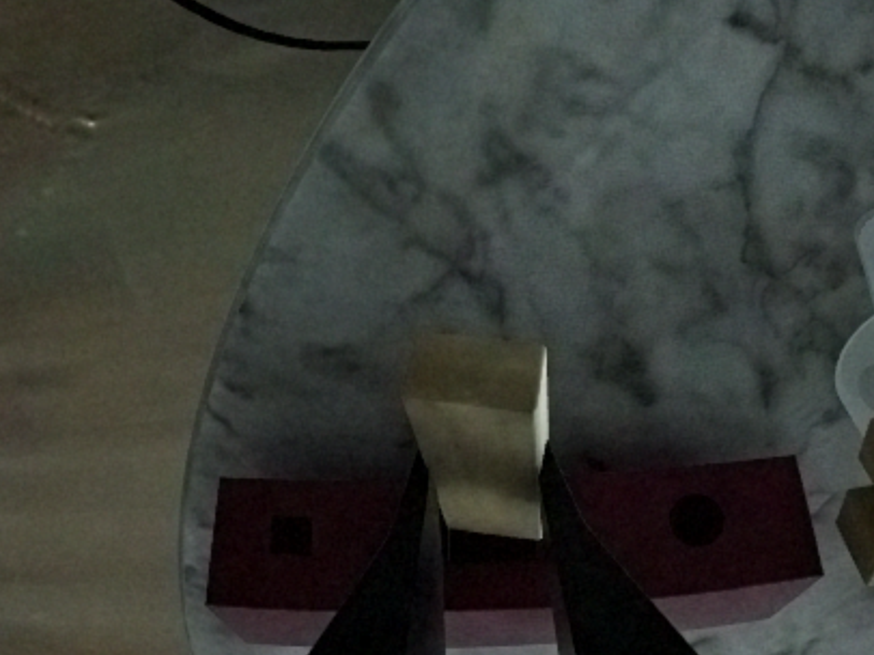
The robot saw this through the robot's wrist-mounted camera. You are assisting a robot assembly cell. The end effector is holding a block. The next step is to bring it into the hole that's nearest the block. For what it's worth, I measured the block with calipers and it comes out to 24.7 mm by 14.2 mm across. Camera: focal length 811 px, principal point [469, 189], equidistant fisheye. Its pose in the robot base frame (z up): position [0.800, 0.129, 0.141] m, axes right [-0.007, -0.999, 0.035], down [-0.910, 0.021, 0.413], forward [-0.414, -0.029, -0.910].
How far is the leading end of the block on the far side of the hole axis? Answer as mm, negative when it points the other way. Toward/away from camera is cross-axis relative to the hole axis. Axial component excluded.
1.9
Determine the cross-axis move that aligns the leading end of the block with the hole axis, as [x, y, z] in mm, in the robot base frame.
[-0.7, 0.0, 1.8]
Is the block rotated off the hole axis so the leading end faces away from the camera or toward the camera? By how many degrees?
2 degrees away
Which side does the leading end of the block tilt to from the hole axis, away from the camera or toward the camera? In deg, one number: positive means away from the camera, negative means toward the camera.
2
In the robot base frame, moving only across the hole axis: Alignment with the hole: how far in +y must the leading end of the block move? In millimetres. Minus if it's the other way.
0.0
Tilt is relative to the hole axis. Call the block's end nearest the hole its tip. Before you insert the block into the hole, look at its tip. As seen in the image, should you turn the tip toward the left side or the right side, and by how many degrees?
The left side, 5 degrees
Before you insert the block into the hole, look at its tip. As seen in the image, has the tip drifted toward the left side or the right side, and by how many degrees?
The right side, 5 degrees
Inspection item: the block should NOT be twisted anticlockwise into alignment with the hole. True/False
False
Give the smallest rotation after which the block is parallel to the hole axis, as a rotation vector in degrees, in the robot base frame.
[2, 1, -5]
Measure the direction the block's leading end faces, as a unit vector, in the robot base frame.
[-0.92, -0.10, -0.39]
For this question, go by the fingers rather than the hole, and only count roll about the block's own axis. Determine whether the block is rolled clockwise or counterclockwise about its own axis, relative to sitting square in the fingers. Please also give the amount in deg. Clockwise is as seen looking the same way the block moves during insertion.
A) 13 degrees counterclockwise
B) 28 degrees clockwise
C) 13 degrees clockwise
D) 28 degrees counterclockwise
C
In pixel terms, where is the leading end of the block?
[498, 510]
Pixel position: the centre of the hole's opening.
[496, 534]
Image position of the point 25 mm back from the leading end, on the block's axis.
[492, 474]
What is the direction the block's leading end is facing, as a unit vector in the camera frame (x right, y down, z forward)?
[0.09, 0.67, 0.73]
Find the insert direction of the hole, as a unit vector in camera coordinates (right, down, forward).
[-0.01, 0.69, 0.72]
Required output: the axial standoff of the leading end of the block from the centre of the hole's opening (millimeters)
13.7
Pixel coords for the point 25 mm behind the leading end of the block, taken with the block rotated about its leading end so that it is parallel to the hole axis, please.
[502, 472]
